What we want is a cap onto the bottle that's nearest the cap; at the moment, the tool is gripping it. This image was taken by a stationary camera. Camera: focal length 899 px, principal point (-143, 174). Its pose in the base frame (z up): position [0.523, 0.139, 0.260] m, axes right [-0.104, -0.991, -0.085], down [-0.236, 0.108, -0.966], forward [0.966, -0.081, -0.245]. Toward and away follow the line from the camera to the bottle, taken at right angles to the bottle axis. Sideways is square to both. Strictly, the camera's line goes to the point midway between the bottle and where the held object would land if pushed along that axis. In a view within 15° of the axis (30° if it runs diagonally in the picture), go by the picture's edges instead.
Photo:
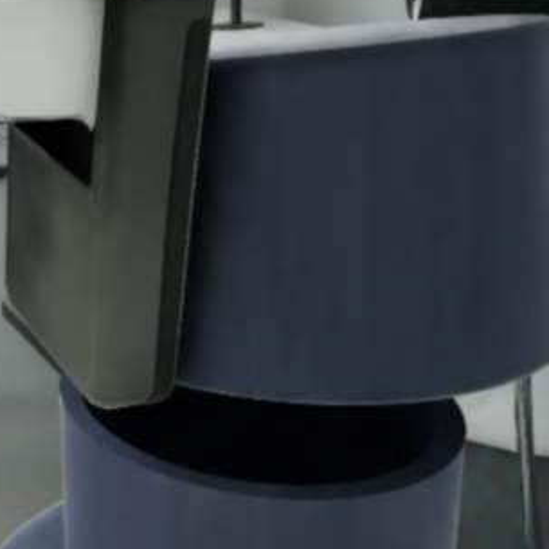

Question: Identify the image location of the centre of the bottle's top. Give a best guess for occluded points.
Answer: (246, 390)
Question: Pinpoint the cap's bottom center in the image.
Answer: (301, 321)
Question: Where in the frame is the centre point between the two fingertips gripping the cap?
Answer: (283, 321)
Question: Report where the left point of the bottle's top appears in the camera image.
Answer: (61, 368)
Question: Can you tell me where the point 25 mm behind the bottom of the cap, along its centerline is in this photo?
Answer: (288, 72)
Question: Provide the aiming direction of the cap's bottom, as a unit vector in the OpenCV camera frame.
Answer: [0.12, 0.98, 0.14]
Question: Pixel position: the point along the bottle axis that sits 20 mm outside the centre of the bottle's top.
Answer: (250, 197)
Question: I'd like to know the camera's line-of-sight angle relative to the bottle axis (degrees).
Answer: 62.6°
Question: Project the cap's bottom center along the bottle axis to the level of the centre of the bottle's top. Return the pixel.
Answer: (299, 374)
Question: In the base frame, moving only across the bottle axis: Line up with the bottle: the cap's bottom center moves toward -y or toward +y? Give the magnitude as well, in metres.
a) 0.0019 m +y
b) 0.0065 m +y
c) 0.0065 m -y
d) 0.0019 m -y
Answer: b
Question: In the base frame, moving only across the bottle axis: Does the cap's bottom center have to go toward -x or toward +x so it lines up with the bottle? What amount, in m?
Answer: -x, 0.0016 m
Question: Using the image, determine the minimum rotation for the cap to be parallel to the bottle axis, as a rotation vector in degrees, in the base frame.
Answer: [1, -6, 0]
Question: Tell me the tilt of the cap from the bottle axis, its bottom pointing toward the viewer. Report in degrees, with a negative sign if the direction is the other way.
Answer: 4.5
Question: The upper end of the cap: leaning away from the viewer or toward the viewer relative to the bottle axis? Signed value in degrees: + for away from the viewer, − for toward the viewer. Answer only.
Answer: 4.5
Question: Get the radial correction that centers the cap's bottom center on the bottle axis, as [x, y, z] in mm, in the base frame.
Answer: [-1.6, 6.5, 0.0]
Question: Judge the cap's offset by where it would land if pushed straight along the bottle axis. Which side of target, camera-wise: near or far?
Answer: Far.
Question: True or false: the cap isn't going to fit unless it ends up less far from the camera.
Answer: True
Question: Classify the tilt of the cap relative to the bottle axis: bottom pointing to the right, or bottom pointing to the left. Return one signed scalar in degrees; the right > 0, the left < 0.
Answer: 4.3
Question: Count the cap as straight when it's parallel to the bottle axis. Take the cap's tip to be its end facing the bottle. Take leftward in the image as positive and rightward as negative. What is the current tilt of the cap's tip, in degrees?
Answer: -4.3°
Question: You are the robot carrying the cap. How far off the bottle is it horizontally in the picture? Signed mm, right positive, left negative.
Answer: +4.8 mm
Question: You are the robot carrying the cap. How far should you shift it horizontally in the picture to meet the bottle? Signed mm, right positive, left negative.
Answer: -4.8 mm
